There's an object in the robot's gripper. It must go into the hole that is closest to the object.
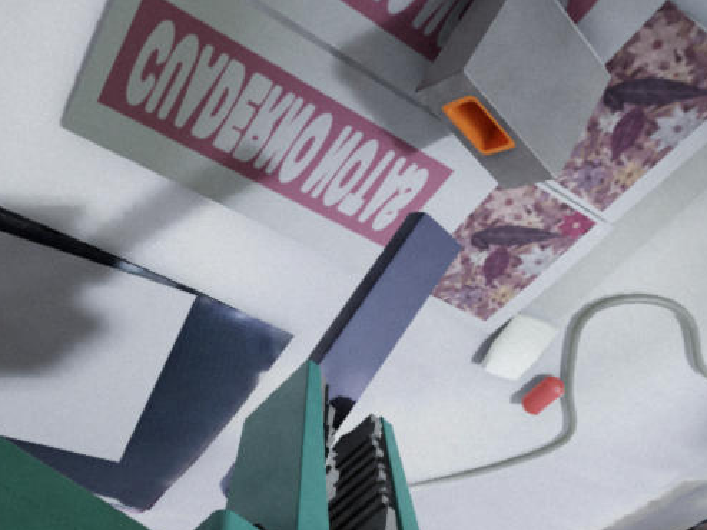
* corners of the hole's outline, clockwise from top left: [445, 110], [473, 99], [511, 143], [482, 151]
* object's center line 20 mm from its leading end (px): [396, 286]
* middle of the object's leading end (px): [436, 228]
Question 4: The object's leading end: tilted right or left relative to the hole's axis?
right
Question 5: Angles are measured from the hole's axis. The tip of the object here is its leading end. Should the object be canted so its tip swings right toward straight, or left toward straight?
Left
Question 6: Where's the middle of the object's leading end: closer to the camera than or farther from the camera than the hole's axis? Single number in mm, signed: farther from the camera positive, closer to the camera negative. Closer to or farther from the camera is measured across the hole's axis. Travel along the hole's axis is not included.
-2
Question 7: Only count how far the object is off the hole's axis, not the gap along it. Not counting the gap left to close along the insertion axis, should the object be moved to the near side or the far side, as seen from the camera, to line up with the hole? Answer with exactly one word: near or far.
far
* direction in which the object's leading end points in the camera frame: [0.57, -0.81, 0.14]
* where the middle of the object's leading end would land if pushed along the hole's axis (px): [493, 130]
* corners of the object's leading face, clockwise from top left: [408, 210], [426, 210], [465, 246], [446, 245]
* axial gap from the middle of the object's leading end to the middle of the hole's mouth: 37 mm
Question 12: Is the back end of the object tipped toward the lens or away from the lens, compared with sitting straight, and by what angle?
Away from the lens, 10°
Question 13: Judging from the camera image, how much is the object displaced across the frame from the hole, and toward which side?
5 mm toward the right
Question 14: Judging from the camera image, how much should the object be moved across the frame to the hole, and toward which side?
5 mm toward the left
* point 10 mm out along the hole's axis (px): [463, 151]
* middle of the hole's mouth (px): [478, 126]
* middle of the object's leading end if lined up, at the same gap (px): [421, 223]
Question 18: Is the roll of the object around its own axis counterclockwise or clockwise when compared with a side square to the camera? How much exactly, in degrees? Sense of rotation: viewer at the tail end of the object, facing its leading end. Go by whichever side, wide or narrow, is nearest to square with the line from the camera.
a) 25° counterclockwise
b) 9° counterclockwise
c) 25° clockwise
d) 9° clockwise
c
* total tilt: 11°
